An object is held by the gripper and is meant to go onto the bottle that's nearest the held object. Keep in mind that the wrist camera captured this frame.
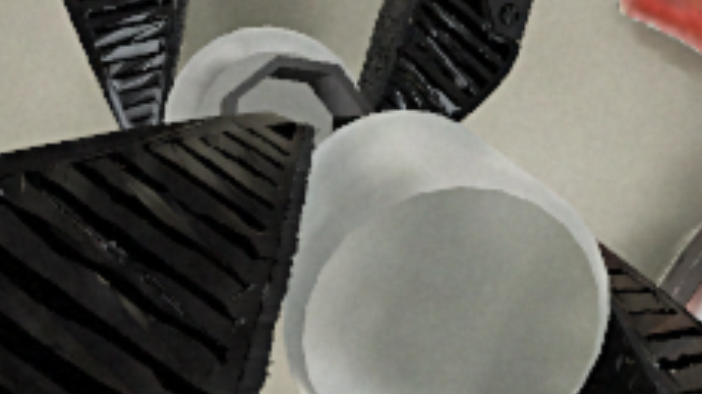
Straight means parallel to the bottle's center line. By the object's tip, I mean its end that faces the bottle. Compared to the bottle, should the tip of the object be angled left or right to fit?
Left.
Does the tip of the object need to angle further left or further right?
Further left
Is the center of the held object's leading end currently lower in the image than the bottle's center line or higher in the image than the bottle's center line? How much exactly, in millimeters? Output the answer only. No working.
Lower, 10 mm
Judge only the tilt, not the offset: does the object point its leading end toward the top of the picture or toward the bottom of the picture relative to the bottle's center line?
Up
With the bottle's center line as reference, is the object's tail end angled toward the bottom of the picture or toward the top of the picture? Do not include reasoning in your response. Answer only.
Down
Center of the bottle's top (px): (300, 133)
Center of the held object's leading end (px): (400, 226)
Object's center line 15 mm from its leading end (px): (426, 276)
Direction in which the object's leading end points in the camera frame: [-0.13, -0.28, 0.95]
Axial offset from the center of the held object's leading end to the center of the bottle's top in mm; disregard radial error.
Hard to tell from nearly end-on: probably 8 to 19 mm. A look from the side would settle it.
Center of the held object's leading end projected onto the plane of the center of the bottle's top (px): (364, 207)
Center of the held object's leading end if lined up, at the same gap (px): (323, 136)
